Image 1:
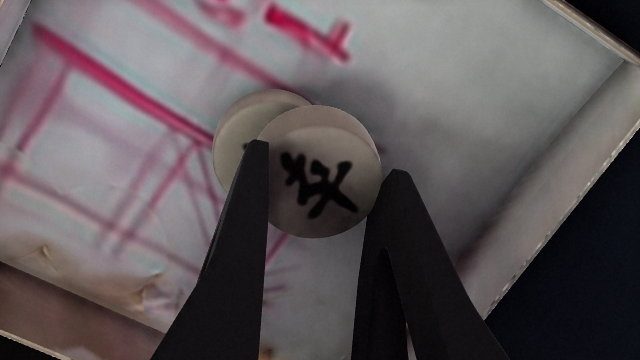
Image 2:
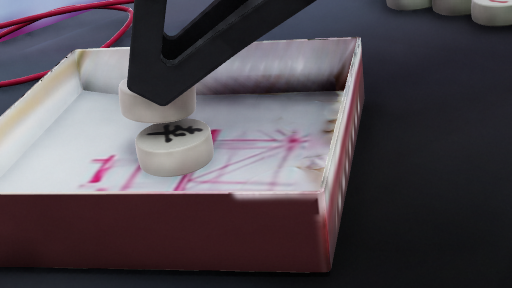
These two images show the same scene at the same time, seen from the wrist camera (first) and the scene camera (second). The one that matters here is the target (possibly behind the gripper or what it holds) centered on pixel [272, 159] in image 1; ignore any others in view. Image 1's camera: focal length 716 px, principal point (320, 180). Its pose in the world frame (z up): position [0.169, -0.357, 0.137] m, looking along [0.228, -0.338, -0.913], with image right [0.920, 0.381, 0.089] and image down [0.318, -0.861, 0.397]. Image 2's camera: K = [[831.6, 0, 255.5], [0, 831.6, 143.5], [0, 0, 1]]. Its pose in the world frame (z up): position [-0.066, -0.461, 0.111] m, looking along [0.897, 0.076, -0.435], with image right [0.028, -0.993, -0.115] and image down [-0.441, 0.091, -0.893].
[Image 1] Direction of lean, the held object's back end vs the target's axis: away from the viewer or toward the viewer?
away
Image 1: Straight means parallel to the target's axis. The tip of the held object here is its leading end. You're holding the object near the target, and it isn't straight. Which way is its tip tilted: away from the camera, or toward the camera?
toward
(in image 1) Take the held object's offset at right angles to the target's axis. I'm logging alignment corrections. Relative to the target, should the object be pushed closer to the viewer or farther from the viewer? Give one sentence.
It should be pushed farther from the viewer.
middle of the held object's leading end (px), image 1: (312, 160)
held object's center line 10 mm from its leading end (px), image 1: (318, 184)
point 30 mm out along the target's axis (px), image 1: (277, 221)
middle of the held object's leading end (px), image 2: (158, 110)
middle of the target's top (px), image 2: (172, 133)
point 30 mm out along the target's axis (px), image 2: (157, 51)
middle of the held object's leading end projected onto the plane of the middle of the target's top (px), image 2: (161, 126)
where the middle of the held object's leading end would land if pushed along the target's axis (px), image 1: (310, 150)
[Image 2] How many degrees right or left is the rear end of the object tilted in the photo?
7° right.
